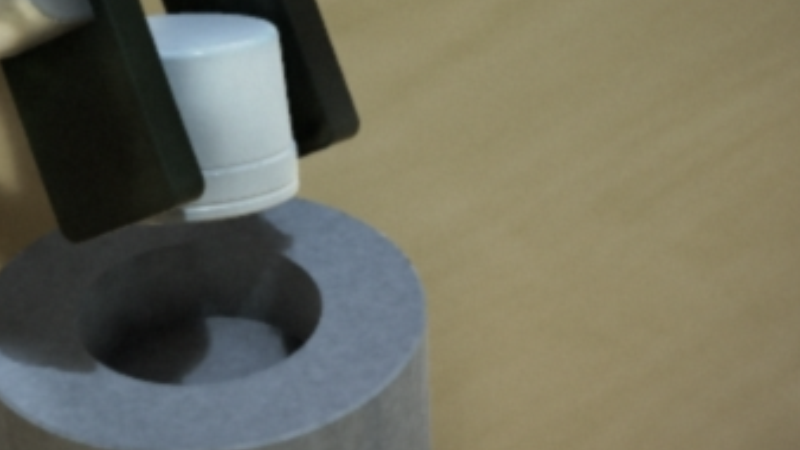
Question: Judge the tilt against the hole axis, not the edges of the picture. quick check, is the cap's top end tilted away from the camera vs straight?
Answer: yes
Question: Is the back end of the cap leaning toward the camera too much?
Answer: No
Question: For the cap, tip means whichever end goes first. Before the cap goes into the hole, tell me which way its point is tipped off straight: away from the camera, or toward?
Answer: Toward
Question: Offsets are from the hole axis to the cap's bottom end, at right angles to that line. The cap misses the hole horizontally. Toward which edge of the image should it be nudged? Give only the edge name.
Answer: right
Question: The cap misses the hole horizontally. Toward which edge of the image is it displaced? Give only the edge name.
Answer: left
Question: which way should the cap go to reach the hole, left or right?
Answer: right
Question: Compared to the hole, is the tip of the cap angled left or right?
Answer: Left.
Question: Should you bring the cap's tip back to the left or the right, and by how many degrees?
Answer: The right, 2°
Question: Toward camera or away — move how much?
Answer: 2.2 mm away from the camera.
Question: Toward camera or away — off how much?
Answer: 2.2 mm toward the camera.
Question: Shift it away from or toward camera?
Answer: Away
